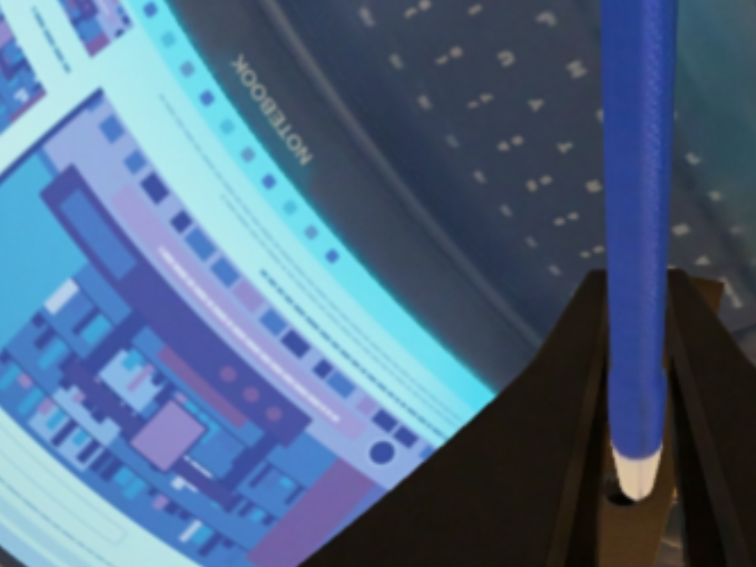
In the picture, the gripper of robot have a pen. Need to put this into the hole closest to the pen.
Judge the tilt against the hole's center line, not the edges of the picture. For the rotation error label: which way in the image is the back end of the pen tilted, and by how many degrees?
Left, 4°

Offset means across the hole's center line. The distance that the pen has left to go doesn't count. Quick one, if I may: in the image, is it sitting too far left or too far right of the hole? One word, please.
right

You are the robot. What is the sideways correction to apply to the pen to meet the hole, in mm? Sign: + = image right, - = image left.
-4.0 mm

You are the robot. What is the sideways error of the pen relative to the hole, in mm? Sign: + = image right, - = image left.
+4.0 mm

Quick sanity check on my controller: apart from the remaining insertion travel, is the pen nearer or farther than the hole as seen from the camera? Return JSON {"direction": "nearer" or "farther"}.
{"direction": "nearer"}

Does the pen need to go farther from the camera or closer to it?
Farther from the camera, by 1.4 mm.

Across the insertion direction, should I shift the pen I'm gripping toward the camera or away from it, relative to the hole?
I should shift it away from the camera.
